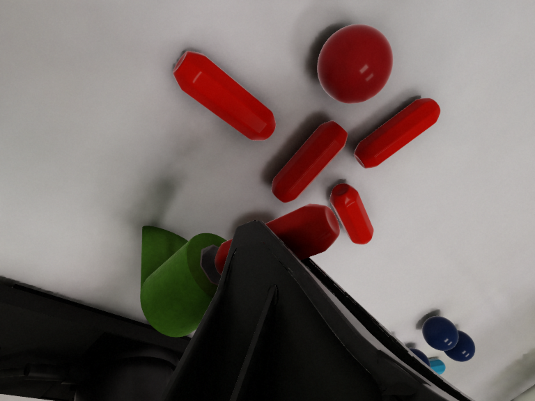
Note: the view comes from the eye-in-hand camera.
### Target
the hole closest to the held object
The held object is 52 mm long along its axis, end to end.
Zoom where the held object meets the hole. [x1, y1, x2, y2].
[190, 170, 370, 350]
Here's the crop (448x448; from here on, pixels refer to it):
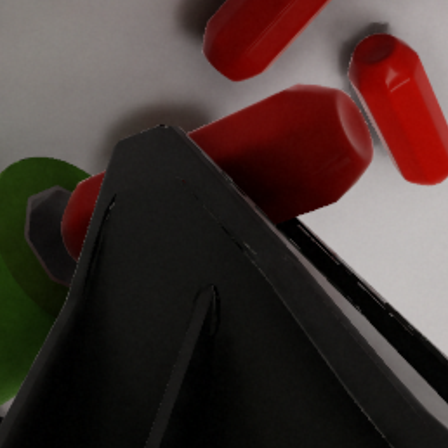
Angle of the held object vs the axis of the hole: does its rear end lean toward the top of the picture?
No
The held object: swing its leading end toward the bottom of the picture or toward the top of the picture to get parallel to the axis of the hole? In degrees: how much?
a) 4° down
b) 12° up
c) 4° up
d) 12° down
d
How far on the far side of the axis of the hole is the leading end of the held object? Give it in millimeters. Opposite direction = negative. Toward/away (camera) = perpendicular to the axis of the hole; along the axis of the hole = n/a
0
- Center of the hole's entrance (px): [73, 238]
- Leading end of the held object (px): [83, 235]
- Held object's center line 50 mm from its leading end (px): [342, 130]
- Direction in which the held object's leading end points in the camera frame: [-0.79, 0.39, 0.48]
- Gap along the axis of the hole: 2 mm
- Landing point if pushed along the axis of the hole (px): [76, 241]
